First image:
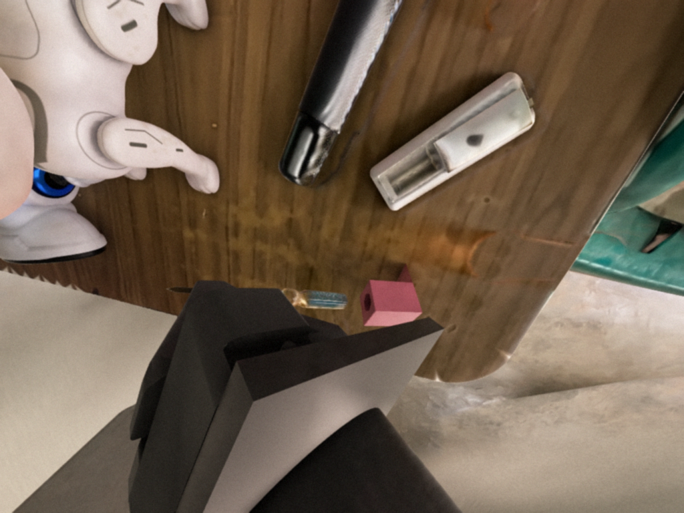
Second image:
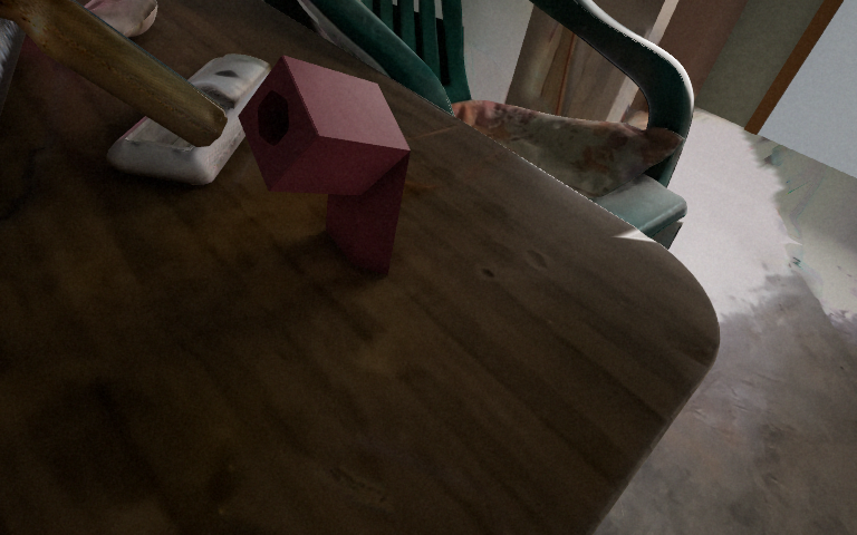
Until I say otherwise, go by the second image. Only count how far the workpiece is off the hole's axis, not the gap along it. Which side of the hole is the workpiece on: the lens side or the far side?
the lens side
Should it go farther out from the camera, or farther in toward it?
Farther out from the camera, 2 mm.
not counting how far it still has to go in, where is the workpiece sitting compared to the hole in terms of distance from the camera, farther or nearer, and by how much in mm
nearer, 2 mm
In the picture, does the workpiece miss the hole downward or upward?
It misses downward in the picture.
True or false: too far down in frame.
True
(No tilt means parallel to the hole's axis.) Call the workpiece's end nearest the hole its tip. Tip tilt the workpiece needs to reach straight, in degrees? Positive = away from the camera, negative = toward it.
+9°
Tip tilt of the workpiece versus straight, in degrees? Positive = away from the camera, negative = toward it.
-9°
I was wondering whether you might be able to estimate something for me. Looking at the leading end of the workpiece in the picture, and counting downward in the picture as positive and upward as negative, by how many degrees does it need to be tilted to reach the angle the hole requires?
-26°
